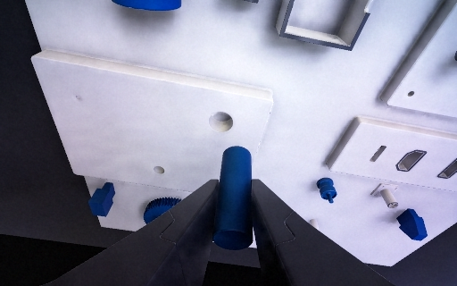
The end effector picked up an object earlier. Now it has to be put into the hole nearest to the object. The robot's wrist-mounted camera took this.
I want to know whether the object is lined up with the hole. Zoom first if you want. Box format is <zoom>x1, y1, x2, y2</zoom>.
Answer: <zoom>80, 30, 310, 260</zoom>
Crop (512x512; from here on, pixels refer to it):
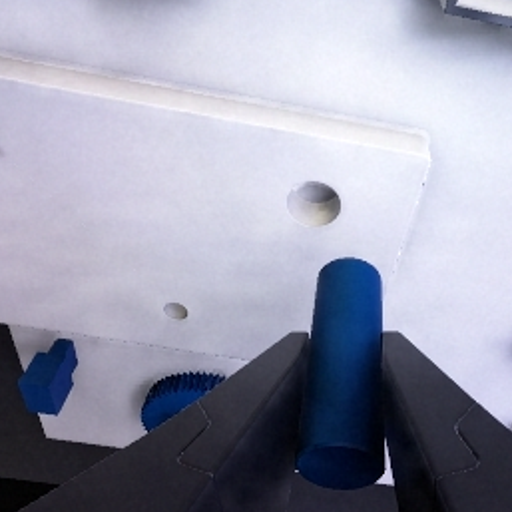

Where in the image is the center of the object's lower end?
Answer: [349, 280]

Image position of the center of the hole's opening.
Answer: [313, 205]

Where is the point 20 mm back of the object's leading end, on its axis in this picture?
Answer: [346, 342]

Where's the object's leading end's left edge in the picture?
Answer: [317, 277]

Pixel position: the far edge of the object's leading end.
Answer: [346, 303]

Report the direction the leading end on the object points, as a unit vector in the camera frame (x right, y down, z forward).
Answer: [0.06, -0.63, 0.77]

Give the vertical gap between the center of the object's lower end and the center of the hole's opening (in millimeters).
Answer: 37

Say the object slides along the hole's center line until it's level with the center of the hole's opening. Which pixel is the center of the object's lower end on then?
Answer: [352, 199]

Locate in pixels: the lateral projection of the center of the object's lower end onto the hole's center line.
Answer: [302, 286]

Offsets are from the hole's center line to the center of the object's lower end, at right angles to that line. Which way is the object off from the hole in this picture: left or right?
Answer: right

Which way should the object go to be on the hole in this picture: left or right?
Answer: left

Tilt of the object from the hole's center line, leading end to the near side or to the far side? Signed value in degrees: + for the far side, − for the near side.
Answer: 0

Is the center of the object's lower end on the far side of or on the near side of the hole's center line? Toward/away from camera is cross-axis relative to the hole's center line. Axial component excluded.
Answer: near side

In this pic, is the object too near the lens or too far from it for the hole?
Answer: Too near
